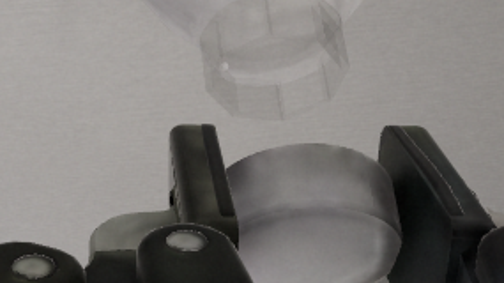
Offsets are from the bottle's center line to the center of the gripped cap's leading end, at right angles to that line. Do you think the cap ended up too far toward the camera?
No
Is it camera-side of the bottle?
No.
